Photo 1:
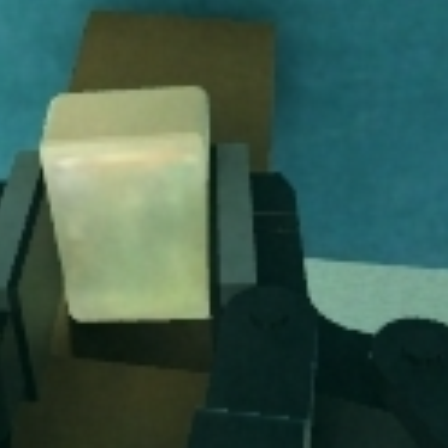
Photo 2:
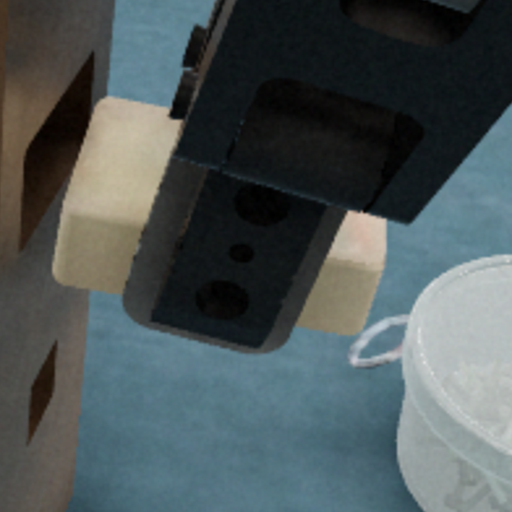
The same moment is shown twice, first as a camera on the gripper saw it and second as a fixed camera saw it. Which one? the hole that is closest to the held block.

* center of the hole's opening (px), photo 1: (135, 324)
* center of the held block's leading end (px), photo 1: (144, 294)
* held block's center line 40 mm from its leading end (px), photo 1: (122, 126)
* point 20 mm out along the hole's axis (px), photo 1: (134, 252)
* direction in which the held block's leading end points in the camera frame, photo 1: [0.11, 0.83, 0.54]
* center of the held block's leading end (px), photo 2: (72, 182)
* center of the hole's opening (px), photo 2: (59, 146)
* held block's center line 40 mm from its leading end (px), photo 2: (356, 236)
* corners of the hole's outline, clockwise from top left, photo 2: (95, 46), (87, 143), (18, 256), (24, 150)
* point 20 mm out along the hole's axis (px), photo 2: (203, 174)
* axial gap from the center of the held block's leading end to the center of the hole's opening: 2 mm
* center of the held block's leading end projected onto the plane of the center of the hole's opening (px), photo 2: (54, 178)
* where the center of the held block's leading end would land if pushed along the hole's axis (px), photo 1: (144, 302)
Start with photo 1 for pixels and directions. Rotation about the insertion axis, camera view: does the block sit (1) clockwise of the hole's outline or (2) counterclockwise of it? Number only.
2
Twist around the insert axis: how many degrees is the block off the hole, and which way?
4°, counterclockwise
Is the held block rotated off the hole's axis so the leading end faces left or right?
right
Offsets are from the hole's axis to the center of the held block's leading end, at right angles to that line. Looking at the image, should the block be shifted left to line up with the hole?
Yes
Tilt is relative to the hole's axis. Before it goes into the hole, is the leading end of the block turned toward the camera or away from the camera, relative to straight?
toward
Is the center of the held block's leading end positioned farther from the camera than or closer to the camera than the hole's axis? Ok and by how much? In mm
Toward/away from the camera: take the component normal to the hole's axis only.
farther, 5 mm
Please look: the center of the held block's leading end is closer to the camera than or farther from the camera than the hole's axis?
farther
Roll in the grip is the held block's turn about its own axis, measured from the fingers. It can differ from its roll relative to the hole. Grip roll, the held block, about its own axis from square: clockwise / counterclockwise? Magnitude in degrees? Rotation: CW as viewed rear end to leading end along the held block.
0 deg
